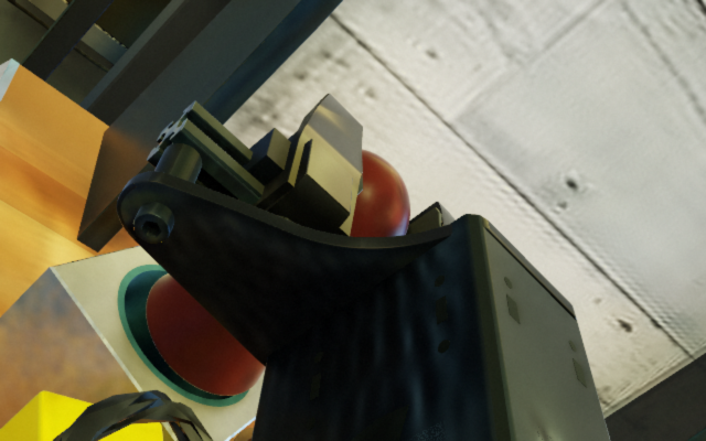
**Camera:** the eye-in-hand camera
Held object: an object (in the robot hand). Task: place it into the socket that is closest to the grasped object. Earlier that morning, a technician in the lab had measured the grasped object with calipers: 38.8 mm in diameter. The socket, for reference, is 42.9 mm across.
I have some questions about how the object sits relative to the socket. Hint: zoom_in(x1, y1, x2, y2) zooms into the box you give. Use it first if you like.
zoom_in(0, 31, 410, 441)
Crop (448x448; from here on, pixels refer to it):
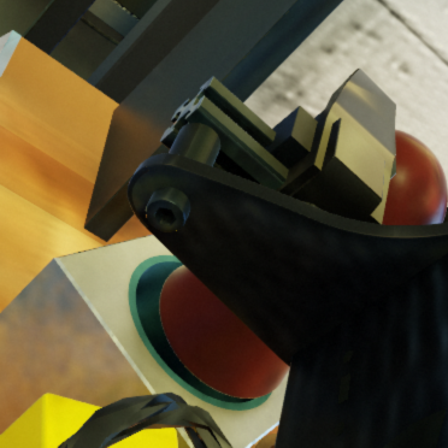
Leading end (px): (225, 329)
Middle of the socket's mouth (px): (206, 329)
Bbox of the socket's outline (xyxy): [135, 261, 270, 402]
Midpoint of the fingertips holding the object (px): (405, 157)
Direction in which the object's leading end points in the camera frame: [-0.68, 0.58, 0.45]
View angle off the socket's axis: 56°
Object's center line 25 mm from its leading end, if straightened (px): (292, 270)
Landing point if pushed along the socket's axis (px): (211, 341)
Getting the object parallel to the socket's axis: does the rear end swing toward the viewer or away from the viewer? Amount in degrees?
8° away
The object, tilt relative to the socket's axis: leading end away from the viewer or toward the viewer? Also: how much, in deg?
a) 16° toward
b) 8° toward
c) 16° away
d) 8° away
d
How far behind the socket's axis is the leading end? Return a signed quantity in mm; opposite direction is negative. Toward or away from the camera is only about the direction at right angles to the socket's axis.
-2.0
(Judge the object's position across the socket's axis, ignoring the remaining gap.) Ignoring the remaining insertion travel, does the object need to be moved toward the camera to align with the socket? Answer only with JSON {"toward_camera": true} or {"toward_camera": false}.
{"toward_camera": false}
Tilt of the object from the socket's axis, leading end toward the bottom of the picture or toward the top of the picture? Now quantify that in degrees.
0°
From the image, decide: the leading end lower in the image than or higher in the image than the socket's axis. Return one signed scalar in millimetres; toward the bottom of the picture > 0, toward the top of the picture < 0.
3.1
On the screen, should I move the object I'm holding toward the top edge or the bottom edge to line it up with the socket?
top
